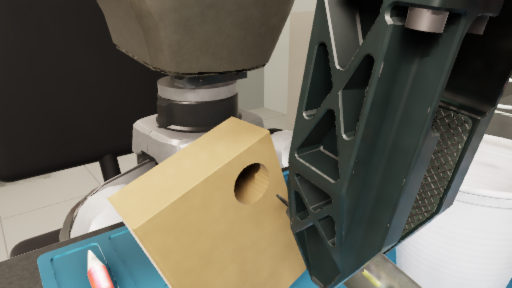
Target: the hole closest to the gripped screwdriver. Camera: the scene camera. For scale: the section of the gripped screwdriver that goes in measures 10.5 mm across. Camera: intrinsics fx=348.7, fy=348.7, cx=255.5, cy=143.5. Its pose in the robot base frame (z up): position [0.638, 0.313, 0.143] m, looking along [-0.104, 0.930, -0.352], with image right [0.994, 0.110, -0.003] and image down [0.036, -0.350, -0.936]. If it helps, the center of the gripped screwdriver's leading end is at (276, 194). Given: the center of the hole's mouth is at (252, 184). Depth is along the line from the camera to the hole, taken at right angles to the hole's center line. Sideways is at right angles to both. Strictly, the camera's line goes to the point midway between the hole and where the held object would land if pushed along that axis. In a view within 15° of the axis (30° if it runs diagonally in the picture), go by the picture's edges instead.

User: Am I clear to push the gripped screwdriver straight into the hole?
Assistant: No. Tilt the gripped screwdriver's back end 9° toward the top of the picture and 9° nearer to the camera, pivoting on its leading end. Move the gripped screwdriver 2.0 mm nearer to the camera. Then guide it straight in.

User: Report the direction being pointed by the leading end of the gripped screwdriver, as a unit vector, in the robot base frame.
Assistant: [-0.70, 0.68, 0.23]

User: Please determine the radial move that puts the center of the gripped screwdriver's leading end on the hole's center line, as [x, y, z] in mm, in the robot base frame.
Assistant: [-1.6, -1.5, 0.6]

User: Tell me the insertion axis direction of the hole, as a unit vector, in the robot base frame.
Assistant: [-0.70, 0.71, 0.00]

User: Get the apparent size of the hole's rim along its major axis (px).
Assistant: 44 px

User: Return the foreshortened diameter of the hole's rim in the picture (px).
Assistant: 31 px

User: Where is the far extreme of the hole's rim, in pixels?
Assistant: (265, 191)

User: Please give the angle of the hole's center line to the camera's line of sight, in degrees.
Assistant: 45°

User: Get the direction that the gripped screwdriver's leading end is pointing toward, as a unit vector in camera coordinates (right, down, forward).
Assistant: [-0.62, -0.48, 0.62]

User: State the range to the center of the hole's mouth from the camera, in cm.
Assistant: 12.2 cm

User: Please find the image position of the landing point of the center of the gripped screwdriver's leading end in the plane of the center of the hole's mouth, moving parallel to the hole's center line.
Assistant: (257, 183)

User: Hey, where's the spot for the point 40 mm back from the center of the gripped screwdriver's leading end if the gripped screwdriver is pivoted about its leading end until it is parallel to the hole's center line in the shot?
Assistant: (384, 256)

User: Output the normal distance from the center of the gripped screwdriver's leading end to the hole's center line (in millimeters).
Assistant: 2.3 mm
